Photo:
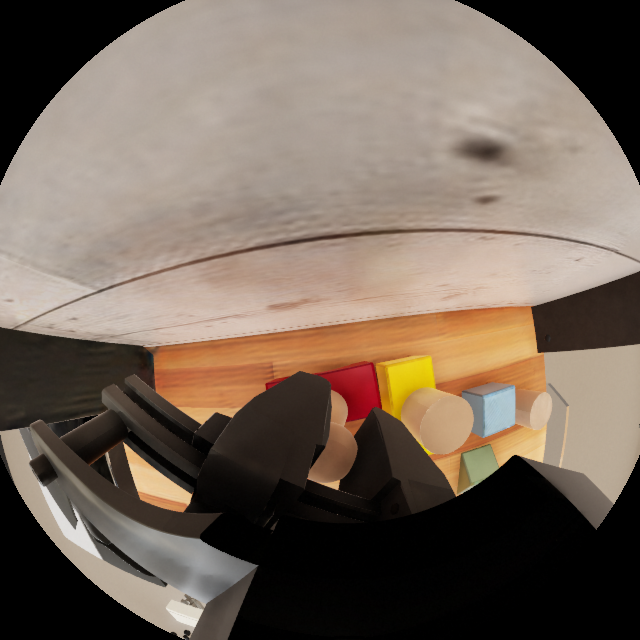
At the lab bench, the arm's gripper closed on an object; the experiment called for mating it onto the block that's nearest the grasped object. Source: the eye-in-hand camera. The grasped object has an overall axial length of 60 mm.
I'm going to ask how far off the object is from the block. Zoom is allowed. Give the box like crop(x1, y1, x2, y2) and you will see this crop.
crop(250, 290, 460, 500)
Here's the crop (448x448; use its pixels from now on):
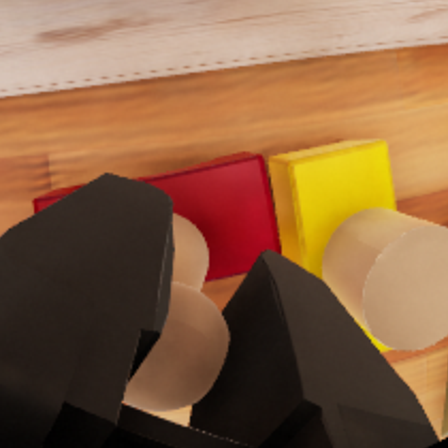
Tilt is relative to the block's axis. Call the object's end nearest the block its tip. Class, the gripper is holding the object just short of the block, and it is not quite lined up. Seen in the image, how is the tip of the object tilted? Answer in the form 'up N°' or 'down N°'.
up 2°
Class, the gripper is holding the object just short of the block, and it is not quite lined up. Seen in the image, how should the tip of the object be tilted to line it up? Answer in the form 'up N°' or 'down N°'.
down 2°
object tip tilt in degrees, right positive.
-2
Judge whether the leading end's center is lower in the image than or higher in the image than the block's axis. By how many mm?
4.8 mm lower
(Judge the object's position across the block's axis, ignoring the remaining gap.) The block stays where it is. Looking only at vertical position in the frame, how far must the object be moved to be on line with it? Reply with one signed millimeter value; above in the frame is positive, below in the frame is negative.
+4.8 mm
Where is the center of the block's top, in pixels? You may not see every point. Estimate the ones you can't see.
(157, 236)
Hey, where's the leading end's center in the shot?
(158, 259)
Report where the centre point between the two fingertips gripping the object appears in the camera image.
(185, 273)
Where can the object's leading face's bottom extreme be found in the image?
(158, 305)
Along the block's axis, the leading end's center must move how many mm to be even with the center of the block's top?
Can't tell exactly when looking along the axis: probably 1 to 15 mm. A side view would settle it.
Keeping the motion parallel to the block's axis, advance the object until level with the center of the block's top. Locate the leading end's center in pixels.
(158, 254)
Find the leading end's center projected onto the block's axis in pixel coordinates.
(157, 240)
